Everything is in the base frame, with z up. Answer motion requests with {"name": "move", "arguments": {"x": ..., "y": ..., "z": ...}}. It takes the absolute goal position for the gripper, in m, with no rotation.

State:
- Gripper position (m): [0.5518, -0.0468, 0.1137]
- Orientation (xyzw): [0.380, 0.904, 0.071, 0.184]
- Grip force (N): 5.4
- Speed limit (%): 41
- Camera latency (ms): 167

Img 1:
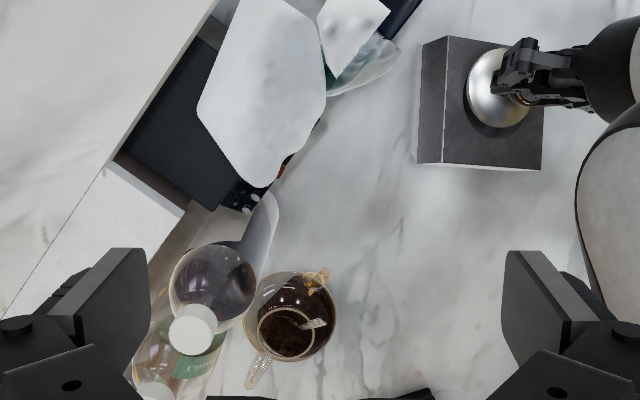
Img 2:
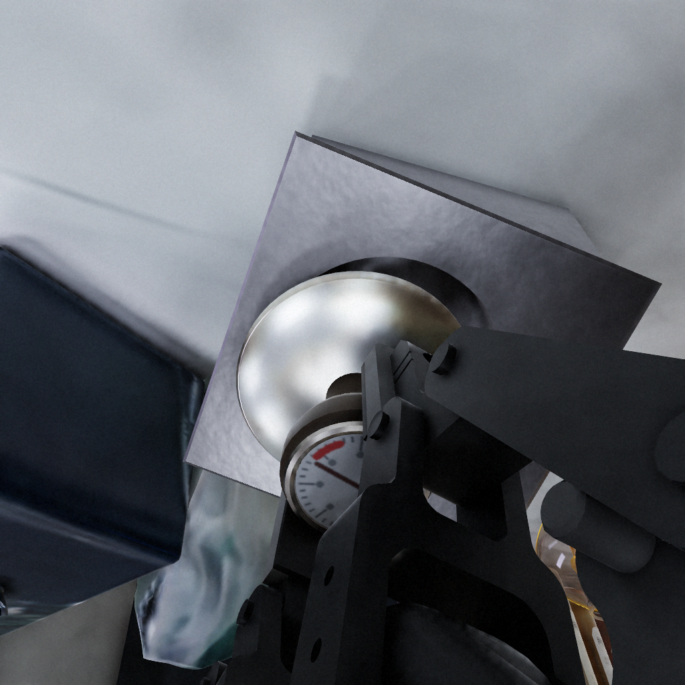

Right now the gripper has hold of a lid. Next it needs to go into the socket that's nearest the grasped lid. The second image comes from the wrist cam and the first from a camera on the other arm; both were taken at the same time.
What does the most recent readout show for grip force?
5.4 N
